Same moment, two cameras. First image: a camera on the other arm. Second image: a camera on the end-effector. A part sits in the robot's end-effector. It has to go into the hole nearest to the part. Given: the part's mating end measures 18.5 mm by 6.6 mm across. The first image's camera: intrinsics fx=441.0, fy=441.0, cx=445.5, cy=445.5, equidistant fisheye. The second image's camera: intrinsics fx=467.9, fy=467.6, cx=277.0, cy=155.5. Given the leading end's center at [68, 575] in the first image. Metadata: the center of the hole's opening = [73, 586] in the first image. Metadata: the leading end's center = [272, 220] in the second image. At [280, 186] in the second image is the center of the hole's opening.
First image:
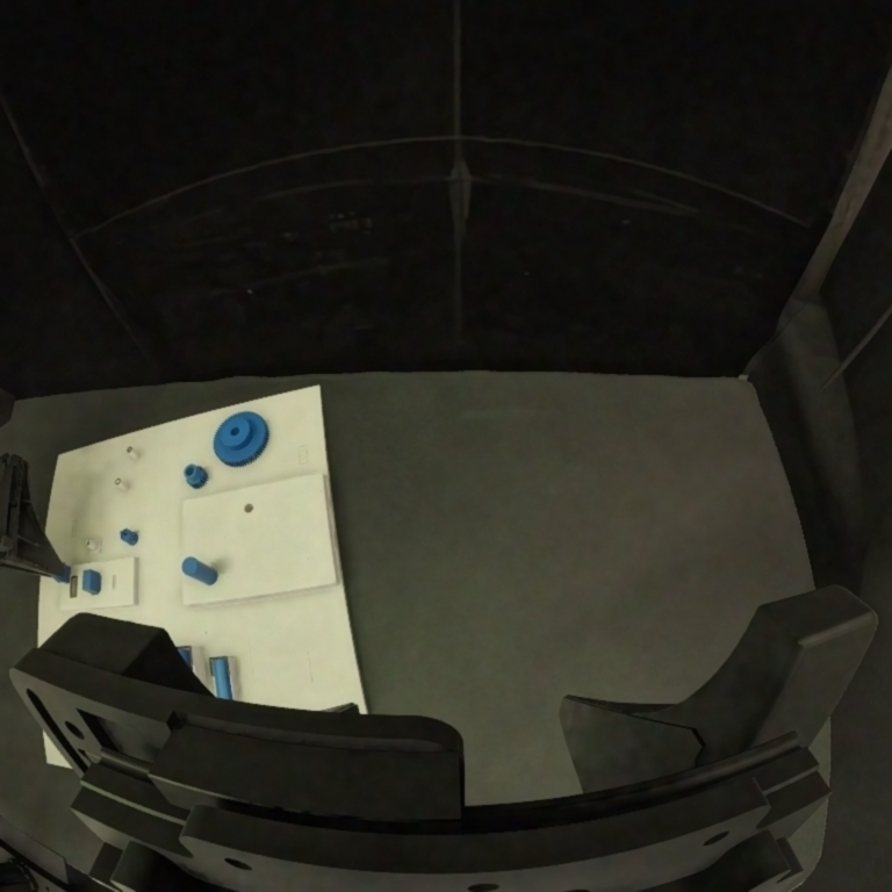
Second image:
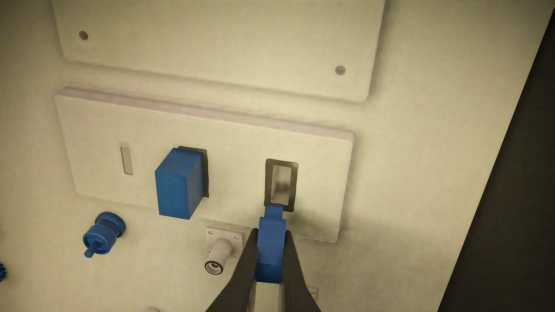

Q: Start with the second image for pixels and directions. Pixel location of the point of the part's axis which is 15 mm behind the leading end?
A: [270, 249]

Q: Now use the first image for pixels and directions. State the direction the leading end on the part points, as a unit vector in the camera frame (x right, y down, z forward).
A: [0.17, 0.47, 0.86]

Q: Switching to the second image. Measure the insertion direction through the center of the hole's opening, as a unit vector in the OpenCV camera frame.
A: [0.21, -0.54, 0.82]

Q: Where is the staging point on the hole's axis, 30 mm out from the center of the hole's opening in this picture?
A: [262, 239]

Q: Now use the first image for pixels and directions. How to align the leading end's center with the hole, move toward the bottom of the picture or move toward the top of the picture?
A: Down

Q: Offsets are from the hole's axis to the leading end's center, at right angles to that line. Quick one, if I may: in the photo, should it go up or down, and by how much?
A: Down, 9.4 mm

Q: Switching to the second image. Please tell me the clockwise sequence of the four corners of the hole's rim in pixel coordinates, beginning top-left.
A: [272, 164], [291, 167], [288, 207], [269, 203]

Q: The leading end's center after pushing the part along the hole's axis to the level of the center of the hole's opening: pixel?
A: [277, 205]

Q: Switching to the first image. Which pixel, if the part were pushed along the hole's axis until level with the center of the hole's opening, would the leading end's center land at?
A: [74, 577]

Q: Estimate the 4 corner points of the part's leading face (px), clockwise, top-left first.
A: [67, 567], [71, 567], [69, 583], [66, 584]

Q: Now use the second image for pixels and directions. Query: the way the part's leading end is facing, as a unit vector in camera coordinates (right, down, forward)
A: [0.06, -0.58, 0.81]

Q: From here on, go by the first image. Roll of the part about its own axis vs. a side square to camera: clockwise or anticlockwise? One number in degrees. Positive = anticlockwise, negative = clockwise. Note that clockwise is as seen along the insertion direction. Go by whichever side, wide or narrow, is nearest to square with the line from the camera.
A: +16.2

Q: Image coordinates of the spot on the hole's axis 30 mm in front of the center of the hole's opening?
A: [54, 579]

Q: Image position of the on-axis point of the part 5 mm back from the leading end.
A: [65, 574]

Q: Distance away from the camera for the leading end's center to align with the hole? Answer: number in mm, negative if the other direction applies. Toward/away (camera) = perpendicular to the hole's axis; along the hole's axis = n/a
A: -2.6

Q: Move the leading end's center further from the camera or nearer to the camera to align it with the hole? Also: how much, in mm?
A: 2.6 mm nearer

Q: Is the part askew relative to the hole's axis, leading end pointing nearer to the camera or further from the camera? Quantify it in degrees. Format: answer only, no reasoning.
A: 8.8° nearer
